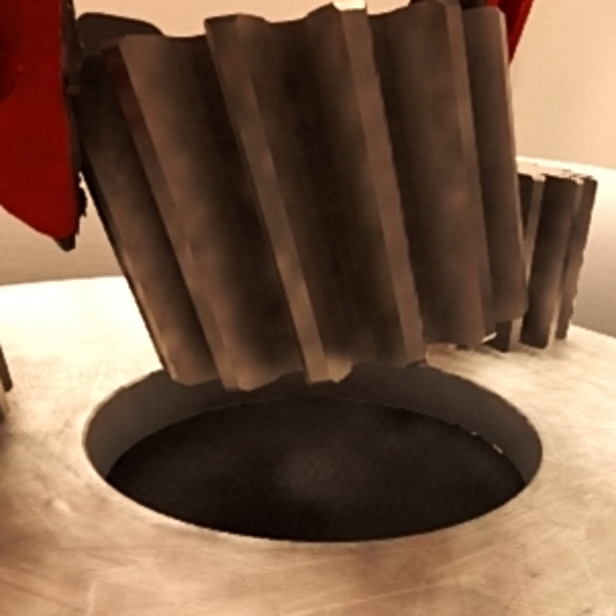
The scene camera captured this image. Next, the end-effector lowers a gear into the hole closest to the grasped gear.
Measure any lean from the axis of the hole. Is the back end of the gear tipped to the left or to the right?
left

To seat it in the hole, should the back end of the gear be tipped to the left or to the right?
right

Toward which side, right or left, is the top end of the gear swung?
left

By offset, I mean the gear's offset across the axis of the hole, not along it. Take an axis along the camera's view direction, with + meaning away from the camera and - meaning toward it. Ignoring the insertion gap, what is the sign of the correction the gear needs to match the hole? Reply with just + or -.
-

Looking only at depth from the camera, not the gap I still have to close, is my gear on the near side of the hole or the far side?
It's on the far side.

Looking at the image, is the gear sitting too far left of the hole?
No

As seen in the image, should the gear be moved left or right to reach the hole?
Left

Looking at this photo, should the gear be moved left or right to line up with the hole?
It should be moved left.

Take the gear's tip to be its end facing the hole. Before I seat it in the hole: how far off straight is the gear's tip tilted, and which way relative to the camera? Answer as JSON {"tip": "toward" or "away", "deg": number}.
{"tip": "toward", "deg": 4}

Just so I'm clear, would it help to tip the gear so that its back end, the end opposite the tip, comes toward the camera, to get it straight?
Yes

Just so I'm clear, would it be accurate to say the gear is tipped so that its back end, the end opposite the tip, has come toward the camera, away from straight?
No
